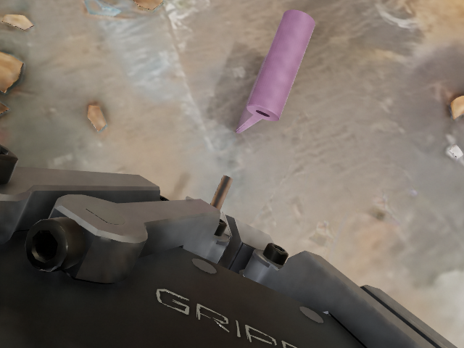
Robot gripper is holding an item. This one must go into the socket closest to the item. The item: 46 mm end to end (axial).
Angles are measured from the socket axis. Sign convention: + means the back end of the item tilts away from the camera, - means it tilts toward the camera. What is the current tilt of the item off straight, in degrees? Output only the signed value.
-13
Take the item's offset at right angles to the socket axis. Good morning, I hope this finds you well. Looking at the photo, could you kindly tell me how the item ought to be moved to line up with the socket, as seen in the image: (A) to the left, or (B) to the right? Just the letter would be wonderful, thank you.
B
